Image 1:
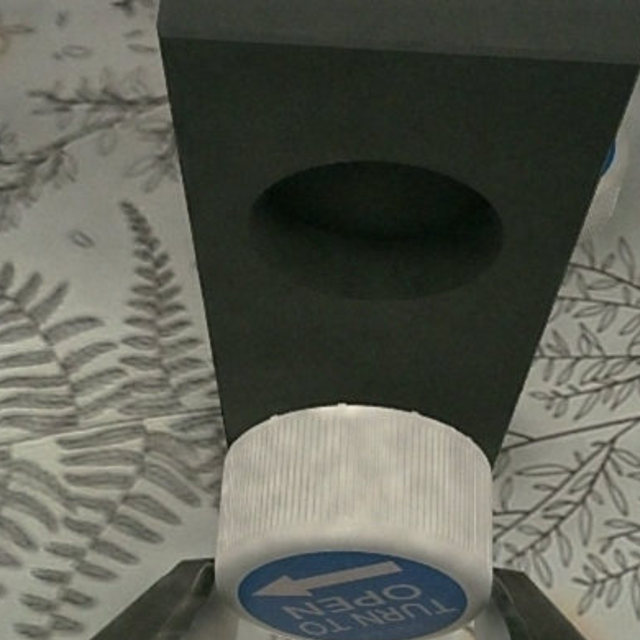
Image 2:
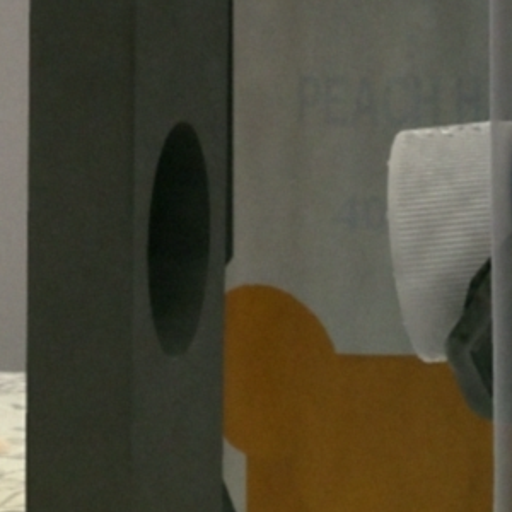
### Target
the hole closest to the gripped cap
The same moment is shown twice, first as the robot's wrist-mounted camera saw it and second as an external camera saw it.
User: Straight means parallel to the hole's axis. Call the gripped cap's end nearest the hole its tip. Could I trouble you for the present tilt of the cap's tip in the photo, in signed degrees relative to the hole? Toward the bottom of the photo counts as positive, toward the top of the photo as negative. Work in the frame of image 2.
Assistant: +8°
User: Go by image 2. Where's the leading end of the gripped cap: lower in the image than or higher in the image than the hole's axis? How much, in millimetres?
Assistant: 0 mm
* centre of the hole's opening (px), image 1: (374, 237)
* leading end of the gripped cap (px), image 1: (357, 474)
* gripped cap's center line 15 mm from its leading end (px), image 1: (352, 596)
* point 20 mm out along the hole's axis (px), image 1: (365, 385)
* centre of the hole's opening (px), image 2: (179, 240)
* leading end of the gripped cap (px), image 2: (412, 246)
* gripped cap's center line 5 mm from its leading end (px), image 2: (450, 242)
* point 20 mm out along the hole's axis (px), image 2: (328, 246)
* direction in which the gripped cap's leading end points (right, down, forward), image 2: [-0.95, 0.11, 0.28]
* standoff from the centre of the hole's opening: 31 mm
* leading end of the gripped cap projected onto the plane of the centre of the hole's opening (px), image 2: (179, 238)
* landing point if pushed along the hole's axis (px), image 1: (372, 236)
